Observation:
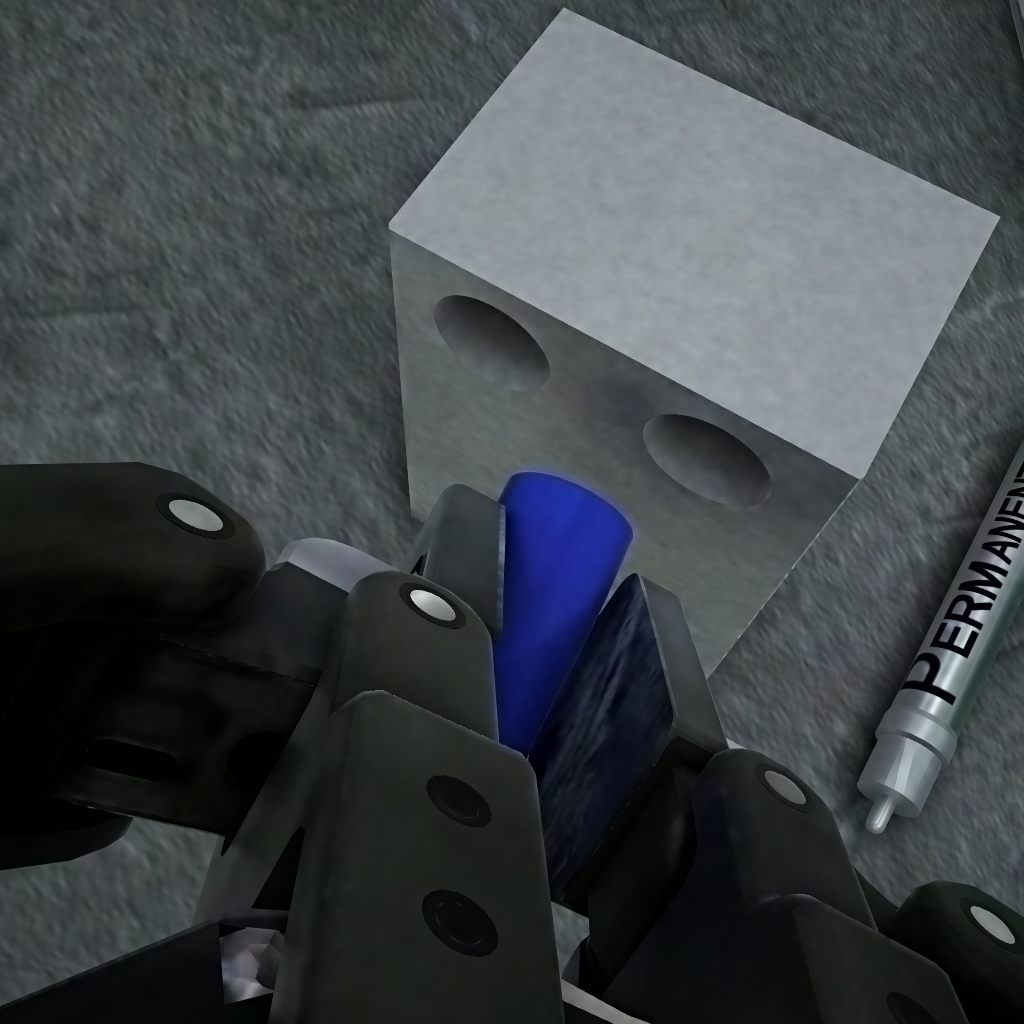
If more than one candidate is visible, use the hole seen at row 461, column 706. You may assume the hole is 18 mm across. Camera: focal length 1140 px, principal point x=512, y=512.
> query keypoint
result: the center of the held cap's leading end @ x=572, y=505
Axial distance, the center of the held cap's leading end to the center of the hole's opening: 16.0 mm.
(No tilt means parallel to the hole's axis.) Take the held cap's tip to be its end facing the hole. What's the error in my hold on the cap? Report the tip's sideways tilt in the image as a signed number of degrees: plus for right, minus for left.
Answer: -6.0°

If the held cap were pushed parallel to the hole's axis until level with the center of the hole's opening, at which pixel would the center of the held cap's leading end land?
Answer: x=634, y=407

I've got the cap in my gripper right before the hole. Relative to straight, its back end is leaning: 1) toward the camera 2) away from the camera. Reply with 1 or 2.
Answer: 2

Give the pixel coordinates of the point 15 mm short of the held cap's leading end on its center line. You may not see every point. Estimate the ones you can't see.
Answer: x=519, y=614

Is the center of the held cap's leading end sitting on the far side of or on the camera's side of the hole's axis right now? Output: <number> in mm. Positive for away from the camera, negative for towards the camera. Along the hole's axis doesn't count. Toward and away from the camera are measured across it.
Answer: -2.5

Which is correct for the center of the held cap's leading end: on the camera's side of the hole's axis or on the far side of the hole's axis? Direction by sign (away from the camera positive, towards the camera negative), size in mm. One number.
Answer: -2.5

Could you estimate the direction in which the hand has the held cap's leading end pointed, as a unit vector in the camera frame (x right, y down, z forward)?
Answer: [0.43, -0.85, 0.30]

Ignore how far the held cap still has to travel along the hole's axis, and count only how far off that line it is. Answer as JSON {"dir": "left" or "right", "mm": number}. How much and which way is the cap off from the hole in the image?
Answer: {"dir": "left", "mm": 11.2}
